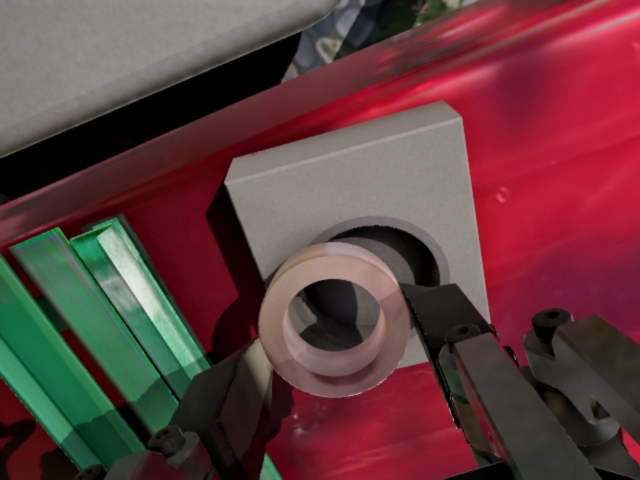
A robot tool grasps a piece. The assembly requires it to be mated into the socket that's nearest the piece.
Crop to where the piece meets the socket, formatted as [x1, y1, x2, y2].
[160, 120, 500, 460]
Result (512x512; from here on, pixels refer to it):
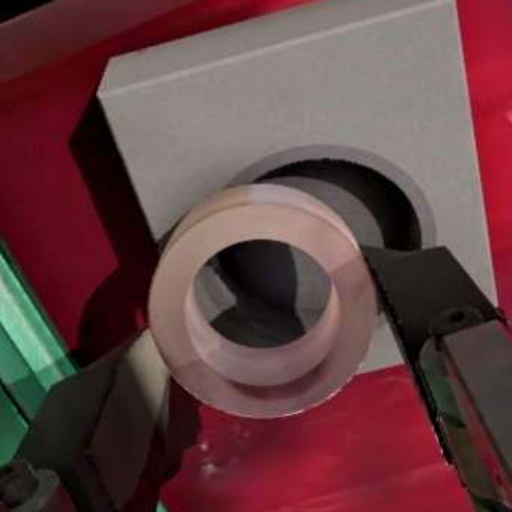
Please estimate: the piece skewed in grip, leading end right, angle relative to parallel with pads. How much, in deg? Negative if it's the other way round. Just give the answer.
0
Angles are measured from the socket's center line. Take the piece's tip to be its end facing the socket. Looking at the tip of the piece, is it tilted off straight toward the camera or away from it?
Away
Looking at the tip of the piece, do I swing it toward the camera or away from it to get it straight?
Toward
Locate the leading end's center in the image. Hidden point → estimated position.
[262, 283]
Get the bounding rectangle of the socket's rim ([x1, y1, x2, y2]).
[211, 159, 421, 335]
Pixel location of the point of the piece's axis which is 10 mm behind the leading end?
[262, 301]
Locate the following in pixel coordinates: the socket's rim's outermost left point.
[213, 269]
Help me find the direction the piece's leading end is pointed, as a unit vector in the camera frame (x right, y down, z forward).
[0.03, -0.20, 0.98]
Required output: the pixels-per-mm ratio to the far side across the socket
3.8
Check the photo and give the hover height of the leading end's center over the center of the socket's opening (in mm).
10
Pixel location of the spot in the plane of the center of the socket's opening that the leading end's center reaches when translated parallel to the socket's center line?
[259, 257]
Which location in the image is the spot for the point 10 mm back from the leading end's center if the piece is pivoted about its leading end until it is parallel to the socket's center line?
[265, 314]
